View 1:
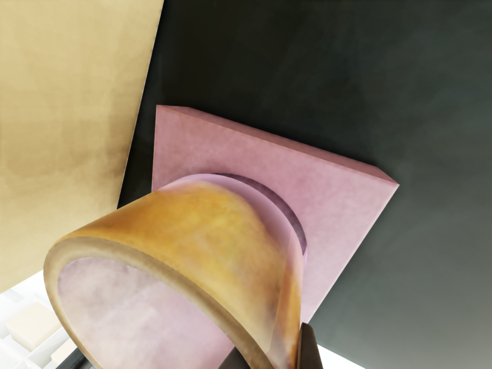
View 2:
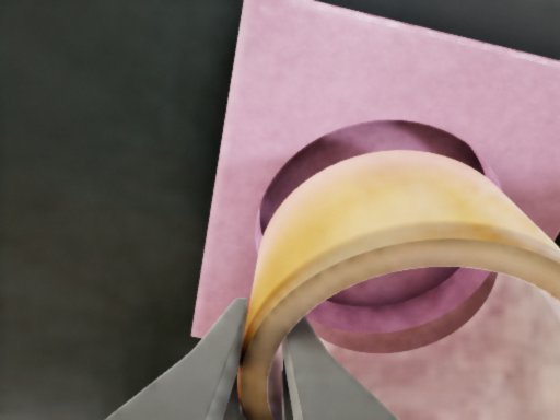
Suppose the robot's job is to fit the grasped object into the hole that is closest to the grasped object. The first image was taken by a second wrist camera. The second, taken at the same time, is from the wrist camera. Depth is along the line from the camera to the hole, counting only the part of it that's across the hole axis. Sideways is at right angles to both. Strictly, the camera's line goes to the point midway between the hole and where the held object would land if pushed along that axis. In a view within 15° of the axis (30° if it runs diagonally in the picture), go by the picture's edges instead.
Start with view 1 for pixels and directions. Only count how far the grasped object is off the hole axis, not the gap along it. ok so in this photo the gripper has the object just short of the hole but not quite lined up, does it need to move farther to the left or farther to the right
farther to the right

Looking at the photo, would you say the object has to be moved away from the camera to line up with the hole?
Yes
